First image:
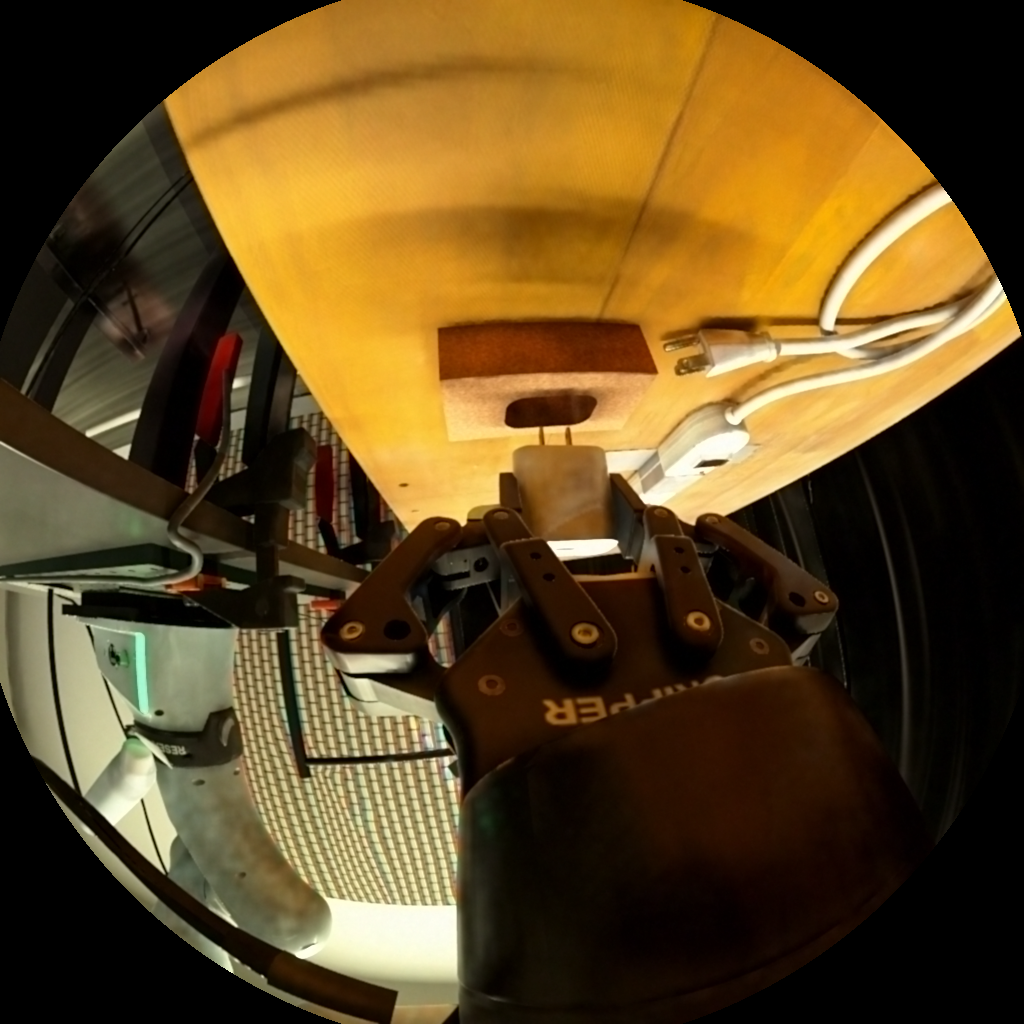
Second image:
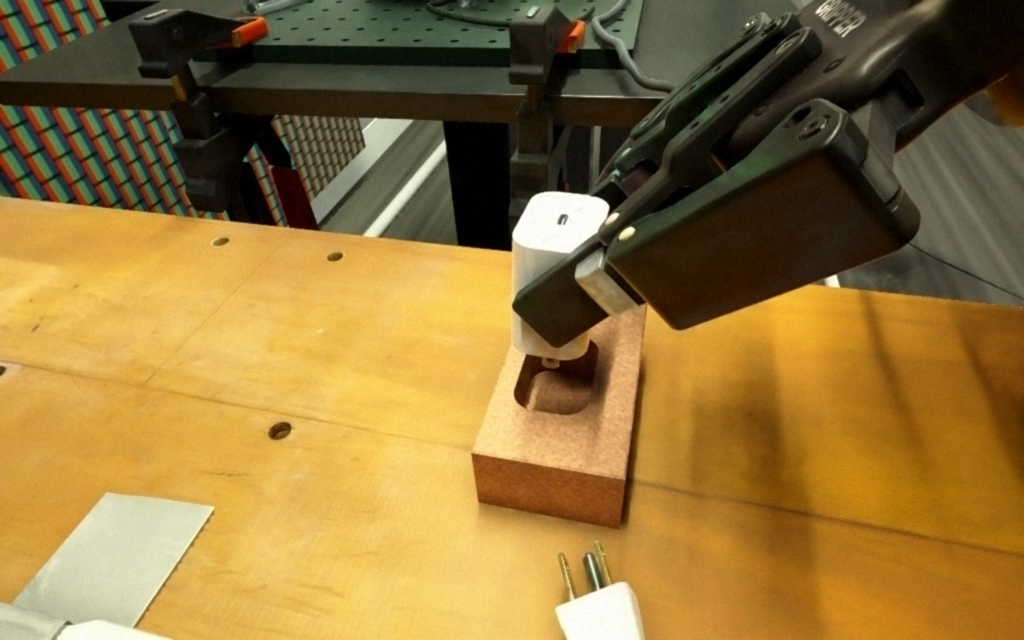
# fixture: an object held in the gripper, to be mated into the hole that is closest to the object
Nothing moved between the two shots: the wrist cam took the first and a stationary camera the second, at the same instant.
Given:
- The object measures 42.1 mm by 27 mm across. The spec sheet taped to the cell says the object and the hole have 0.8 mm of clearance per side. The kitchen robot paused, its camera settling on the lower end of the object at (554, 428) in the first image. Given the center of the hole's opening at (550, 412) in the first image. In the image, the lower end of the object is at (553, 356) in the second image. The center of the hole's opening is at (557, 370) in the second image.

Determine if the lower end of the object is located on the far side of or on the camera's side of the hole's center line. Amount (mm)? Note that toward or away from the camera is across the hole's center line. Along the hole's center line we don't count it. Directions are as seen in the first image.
1.5 mm to the far side
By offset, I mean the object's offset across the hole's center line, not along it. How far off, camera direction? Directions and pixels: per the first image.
1.5 mm too far from the camera.
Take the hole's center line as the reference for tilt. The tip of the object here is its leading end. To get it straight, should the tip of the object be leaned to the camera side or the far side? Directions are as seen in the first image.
Lean it 4° to the camera side.
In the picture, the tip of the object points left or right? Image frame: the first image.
right
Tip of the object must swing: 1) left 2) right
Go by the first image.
1
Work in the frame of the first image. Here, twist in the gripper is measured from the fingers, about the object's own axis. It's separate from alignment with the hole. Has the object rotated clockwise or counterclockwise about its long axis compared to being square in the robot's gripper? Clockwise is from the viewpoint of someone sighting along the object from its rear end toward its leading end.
clockwise
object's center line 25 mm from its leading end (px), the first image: (559, 476)
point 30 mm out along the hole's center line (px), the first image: (562, 470)
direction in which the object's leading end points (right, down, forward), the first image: [-0.04, -0.95, 0.31]
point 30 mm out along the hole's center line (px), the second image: (557, 311)
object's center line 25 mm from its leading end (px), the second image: (557, 302)
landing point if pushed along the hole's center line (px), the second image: (553, 371)
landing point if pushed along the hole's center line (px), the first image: (551, 414)
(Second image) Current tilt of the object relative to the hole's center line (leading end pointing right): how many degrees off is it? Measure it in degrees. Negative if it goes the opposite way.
-3
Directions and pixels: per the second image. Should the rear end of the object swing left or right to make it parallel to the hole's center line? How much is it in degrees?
3 degrees left
